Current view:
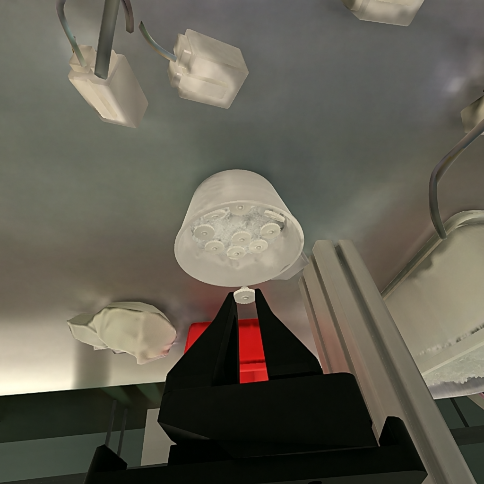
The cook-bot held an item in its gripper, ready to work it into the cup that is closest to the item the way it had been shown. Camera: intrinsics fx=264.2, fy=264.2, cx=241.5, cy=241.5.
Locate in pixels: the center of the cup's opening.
(240, 252)
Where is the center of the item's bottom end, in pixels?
(244, 288)
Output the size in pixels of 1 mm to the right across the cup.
1.4
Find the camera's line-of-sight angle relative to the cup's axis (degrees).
51 degrees
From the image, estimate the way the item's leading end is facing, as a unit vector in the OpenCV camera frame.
[-0.06, -0.73, 0.68]
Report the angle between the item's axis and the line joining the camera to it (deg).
57 degrees
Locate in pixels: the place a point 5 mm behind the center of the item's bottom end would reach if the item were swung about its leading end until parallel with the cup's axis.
(245, 295)
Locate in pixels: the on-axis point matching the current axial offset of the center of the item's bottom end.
(244, 285)
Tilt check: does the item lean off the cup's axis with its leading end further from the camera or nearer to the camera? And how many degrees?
Unclear from this view: somewhere between 10 degrees nearer and 25 degrees further. I'd look again from closer, or from another side.
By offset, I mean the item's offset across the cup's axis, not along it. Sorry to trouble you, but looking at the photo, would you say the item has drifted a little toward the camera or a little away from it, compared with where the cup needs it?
away
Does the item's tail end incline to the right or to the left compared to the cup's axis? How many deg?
Left, 2 degrees
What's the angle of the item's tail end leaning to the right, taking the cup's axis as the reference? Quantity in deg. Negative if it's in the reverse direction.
-2
